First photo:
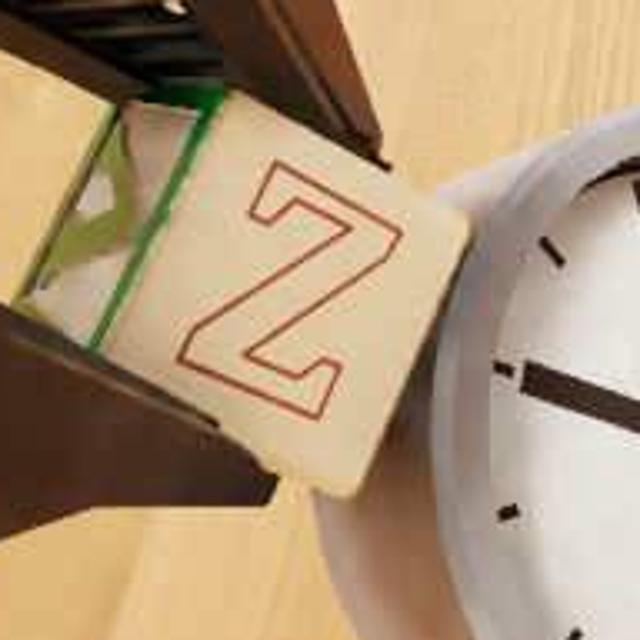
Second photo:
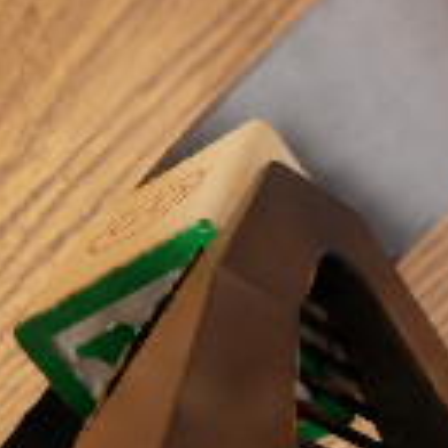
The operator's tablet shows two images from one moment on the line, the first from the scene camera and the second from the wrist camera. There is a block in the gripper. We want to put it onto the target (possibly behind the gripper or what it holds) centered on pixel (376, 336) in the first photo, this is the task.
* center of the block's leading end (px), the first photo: (347, 328)
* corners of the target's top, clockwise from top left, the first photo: (338, 281), (469, 237), (427, 409), (298, 421)
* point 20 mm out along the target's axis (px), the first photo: (208, 272)
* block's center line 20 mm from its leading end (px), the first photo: (190, 255)
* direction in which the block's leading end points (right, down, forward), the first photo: [0.76, 0.45, 0.47]
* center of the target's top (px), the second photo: (248, 239)
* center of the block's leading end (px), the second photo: (239, 252)
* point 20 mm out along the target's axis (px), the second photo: (189, 295)
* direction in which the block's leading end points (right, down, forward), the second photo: [0.19, -0.44, 0.88]
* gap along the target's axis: 3.7 mm
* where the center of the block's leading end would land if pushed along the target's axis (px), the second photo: (249, 243)
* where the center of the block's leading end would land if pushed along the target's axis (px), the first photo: (377, 339)
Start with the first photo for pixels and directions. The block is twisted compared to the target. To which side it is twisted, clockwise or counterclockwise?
Clockwise
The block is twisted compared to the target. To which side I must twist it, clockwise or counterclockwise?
Counterclockwise
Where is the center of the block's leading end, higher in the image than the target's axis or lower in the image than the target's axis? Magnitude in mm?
0.2 mm lower
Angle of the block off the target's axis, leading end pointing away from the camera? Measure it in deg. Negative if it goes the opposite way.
+10
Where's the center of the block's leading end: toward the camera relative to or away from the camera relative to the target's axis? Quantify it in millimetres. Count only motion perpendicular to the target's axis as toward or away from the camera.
0.5 mm toward
